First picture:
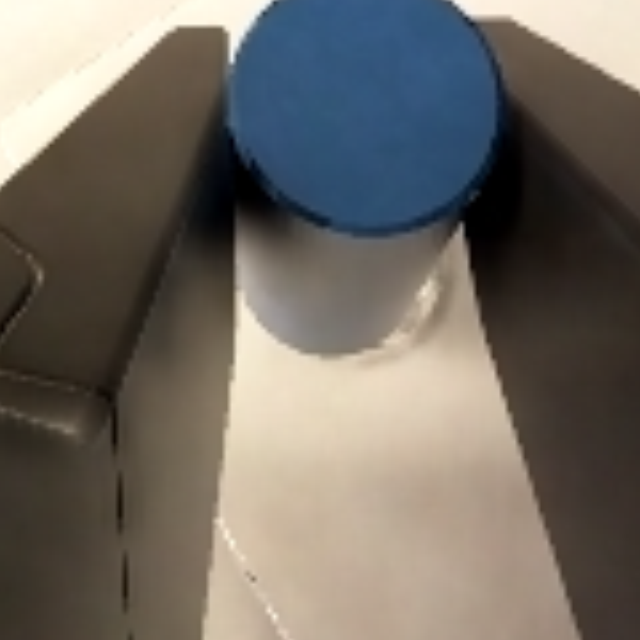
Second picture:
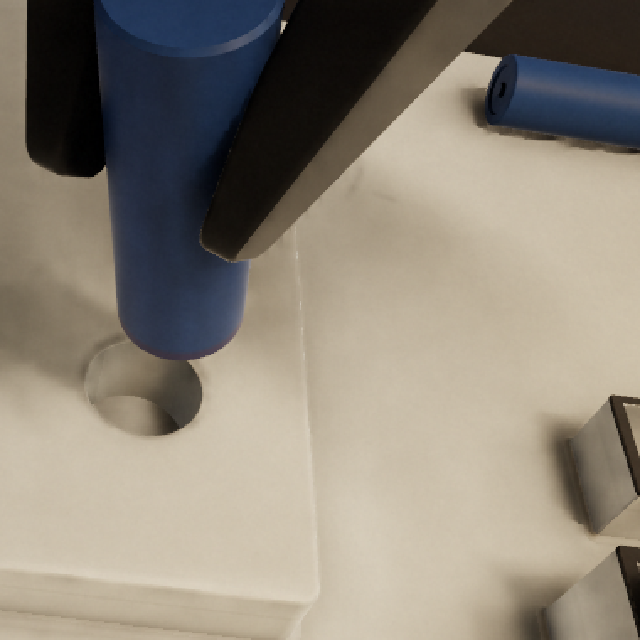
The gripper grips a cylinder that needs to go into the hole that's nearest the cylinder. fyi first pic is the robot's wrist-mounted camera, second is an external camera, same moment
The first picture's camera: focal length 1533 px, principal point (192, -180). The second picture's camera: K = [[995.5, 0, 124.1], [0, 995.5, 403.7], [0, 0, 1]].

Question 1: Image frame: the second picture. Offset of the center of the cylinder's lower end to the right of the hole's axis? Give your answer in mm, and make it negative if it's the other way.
1.9

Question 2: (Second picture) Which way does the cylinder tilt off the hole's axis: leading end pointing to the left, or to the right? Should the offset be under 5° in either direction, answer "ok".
right

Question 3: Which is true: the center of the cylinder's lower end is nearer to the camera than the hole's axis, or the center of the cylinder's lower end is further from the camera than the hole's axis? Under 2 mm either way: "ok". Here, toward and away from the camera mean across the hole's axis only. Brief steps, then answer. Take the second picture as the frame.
Leading end at (180, 307), hole at (144, 386)
Gap along the axis ≈ 19.3 mm
Pushed straight in, it lands at (154, 397)
Its miss has a component of 8.1 px nearer to the camera
Scale that way ≈ 5.53 px/mm
Offset = 8.1 / 5.53 = 1.5 mm
Answer: ok

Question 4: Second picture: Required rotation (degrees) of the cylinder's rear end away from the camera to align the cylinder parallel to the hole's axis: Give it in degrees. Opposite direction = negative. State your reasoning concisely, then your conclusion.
If it were straight, the cylinder would be seen about 43° from end-on
It's seen about 33° from end-on
Its rear end leans 43 - 33 = 10° nearer to the camera, so its leading end points further from the camera
Answer: 10
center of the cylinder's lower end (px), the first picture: (328, 261)
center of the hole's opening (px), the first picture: (354, 260)
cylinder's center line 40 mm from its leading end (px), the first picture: (357, 137)
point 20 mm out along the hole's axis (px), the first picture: (355, 269)
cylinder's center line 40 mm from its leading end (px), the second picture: (186, 66)
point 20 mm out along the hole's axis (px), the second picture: (169, 292)
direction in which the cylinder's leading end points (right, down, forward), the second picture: [0.04, 0.46, 0.89]
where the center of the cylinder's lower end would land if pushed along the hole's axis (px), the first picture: (331, 253)

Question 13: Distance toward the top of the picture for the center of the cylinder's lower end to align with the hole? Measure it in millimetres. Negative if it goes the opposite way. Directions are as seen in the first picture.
-0.7
